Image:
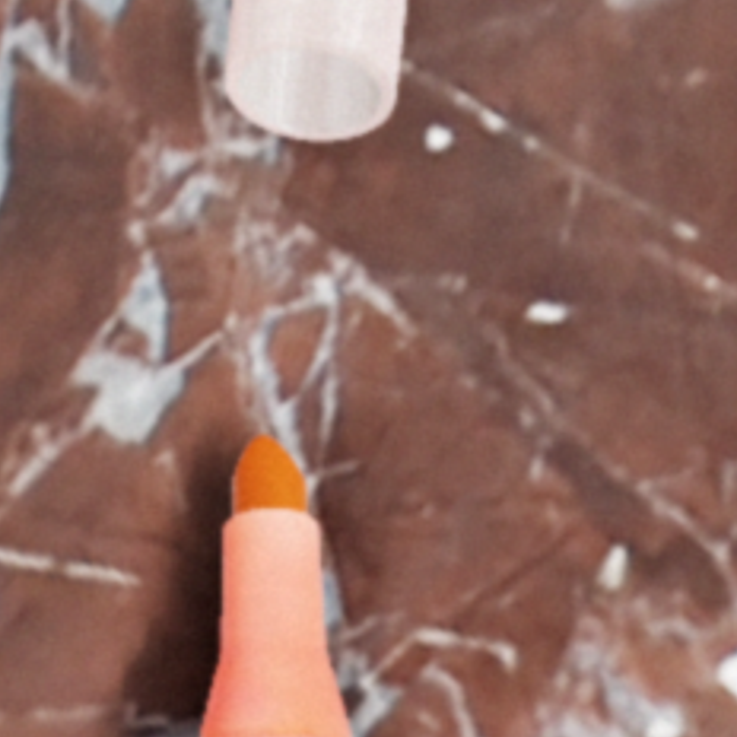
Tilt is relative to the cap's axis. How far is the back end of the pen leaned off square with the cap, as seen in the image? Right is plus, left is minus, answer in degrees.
7°
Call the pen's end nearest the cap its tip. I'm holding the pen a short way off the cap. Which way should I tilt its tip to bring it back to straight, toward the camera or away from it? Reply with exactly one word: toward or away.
toward
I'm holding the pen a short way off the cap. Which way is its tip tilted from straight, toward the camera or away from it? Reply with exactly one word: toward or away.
away
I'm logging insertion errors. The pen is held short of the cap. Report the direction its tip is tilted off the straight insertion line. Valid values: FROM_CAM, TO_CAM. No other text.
FROM_CAM
